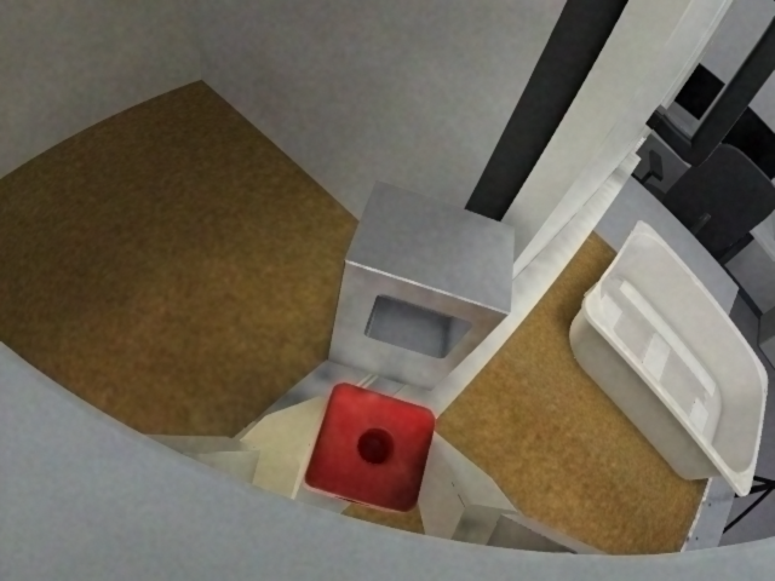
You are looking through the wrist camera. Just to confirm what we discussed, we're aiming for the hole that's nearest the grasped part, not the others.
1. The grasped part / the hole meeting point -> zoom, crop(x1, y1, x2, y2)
crop(290, 190, 650, 550)
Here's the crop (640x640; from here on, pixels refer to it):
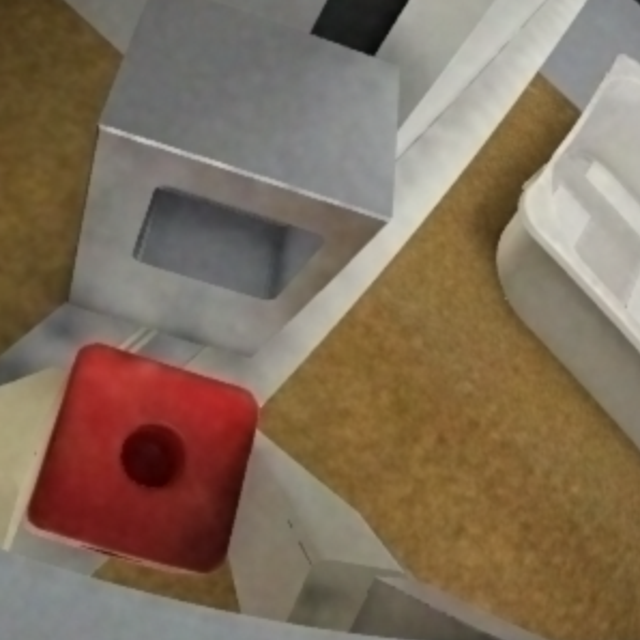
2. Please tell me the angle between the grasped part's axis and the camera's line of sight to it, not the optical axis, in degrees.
73.2 degrees
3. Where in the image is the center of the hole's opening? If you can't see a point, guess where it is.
(221, 249)
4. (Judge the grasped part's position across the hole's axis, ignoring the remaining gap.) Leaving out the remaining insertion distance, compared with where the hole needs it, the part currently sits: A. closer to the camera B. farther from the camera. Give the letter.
B
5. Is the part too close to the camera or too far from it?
Too far
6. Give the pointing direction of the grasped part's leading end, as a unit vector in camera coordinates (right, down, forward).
[0.24, -0.80, 0.55]
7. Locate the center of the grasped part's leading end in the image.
(157, 386)
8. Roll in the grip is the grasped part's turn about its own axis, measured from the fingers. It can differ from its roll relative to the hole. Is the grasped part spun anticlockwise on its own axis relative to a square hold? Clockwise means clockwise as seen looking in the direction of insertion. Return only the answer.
No
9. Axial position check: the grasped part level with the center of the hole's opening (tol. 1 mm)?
No
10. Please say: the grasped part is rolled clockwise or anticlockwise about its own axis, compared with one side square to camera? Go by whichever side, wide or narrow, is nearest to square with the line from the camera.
Clockwise
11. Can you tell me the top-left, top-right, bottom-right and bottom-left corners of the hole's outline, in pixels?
(156, 182), (329, 237), (272, 302), (130, 259)
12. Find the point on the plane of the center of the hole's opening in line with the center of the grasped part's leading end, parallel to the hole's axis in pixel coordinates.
(192, 250)
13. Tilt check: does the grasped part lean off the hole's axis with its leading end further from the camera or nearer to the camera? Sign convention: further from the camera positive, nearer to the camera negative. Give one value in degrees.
0.6
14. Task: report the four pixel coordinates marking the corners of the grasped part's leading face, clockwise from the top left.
(86, 333), (265, 390), (212, 425), (67, 380)
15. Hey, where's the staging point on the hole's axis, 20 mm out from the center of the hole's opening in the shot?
(201, 335)
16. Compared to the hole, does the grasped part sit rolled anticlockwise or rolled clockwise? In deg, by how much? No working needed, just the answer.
Clockwise, 2.3 degrees
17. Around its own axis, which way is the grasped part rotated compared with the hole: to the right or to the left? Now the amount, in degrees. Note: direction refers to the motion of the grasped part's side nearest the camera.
Right, 2.3 degrees
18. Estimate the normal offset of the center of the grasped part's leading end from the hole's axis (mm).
7.1 mm
